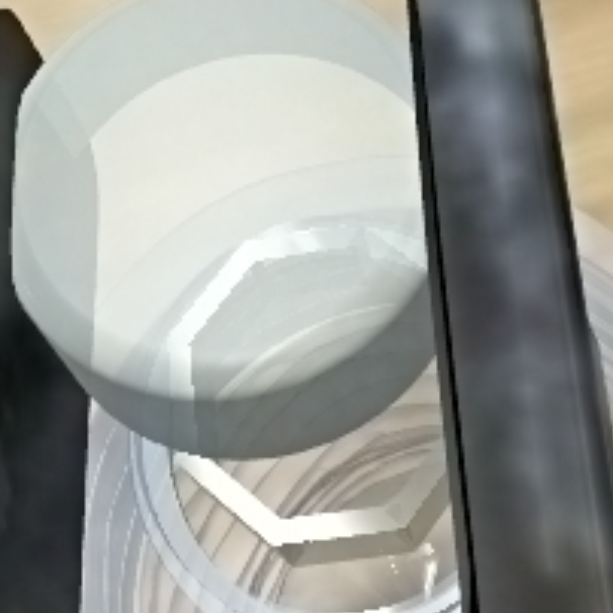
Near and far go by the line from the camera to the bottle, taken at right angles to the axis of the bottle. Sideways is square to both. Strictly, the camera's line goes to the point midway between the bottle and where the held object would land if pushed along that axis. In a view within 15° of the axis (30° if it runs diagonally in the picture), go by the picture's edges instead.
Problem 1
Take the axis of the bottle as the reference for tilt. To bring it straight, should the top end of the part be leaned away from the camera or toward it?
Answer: Lean it 4 degrees toward the camera.
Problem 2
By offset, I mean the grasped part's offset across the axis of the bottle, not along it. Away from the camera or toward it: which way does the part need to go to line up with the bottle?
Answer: toward
